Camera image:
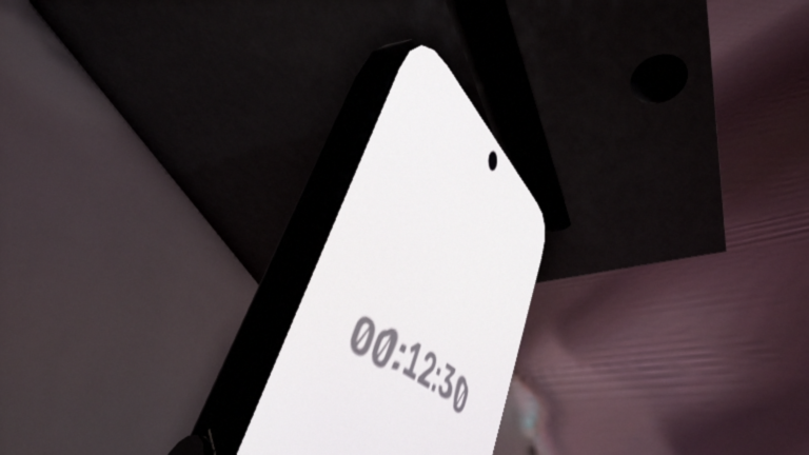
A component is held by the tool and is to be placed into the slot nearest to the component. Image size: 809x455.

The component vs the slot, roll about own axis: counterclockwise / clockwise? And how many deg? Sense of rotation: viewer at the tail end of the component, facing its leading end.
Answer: 4 degrees counterclockwise

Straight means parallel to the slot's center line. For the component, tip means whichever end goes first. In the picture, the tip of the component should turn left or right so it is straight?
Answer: left

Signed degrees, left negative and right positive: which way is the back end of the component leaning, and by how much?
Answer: -12°

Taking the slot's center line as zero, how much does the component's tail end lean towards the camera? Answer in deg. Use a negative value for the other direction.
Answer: -23

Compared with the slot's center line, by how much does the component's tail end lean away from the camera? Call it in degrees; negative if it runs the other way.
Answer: 23

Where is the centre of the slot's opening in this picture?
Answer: [514, 120]

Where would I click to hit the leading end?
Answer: [480, 139]

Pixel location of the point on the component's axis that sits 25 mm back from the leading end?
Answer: [447, 239]

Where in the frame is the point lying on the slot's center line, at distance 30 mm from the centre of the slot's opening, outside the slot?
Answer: [513, 199]

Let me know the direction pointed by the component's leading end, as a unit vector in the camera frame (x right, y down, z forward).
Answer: [0.32, -0.87, 0.38]

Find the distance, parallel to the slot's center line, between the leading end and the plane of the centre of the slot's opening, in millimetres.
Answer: 11.4 mm

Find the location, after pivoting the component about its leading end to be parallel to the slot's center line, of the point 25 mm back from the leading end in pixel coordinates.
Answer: [474, 212]

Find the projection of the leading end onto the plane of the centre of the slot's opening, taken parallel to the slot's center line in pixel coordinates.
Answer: [482, 113]

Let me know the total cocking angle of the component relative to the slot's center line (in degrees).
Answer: 26
